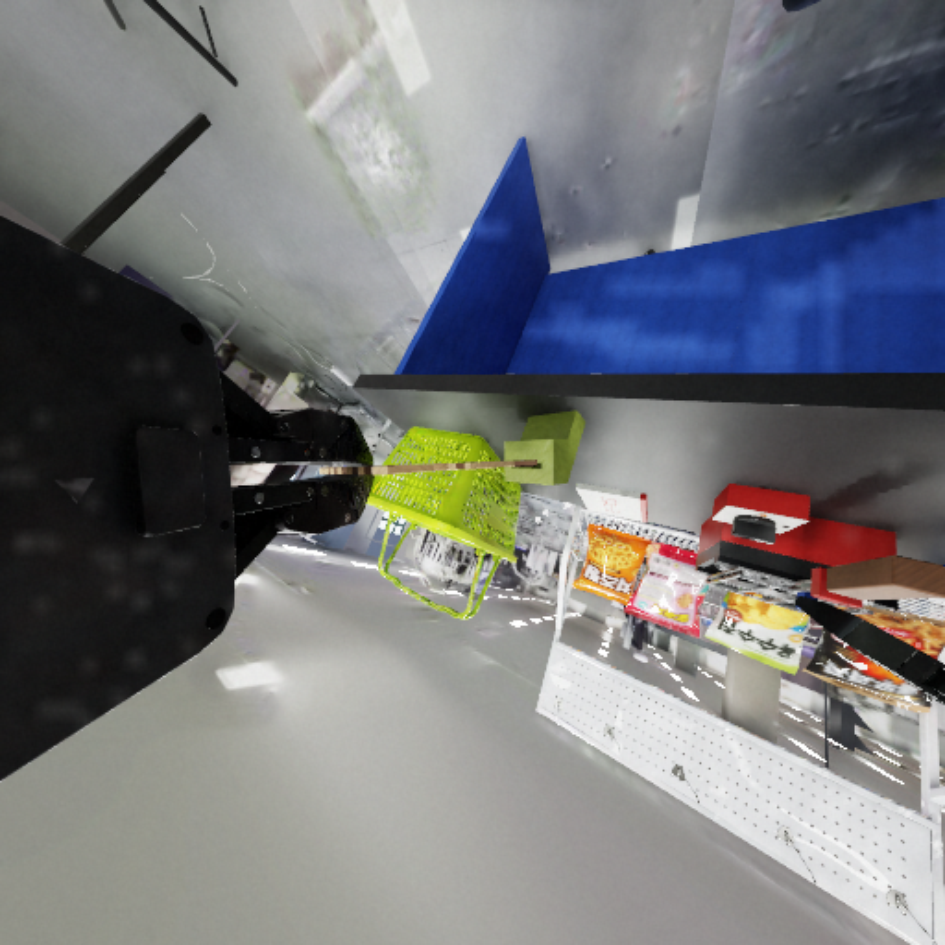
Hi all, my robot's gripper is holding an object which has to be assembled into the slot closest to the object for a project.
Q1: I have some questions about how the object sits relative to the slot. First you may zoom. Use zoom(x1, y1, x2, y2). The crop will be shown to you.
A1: zoom(390, 380, 580, 570)
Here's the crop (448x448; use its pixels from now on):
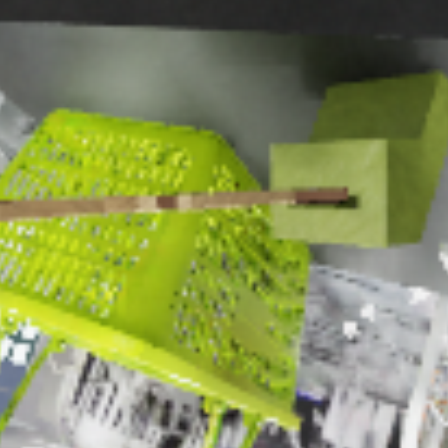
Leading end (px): [290, 194]
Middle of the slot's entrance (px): [321, 201]
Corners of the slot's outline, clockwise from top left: [287, 193], [359, 195], [359, 209], [287, 206]
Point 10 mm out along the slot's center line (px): [308, 201]
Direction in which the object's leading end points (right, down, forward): [0.73, -0.05, 0.68]
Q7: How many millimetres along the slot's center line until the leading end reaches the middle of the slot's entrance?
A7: Can't tell exactly at this size: about 0 to 31 mm. A closer look would settle it.
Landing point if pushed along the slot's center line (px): [306, 193]
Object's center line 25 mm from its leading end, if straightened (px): [256, 195]
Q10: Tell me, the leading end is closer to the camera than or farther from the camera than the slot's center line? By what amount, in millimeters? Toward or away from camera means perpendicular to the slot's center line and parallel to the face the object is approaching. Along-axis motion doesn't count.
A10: Hard to tell from this view: probably between 2.0 mm farther and 14.0 mm farther. I'd look again from closer, or from another side.
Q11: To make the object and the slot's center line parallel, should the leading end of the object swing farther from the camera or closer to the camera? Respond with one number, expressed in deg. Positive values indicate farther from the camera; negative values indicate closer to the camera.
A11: -2
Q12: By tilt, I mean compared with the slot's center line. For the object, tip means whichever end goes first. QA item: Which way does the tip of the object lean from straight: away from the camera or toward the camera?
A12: The tip leans 2° away from the camera.
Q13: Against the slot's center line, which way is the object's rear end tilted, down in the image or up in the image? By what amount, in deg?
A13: 0°
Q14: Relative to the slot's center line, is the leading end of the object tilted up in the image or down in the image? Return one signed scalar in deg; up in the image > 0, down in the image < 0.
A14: 0
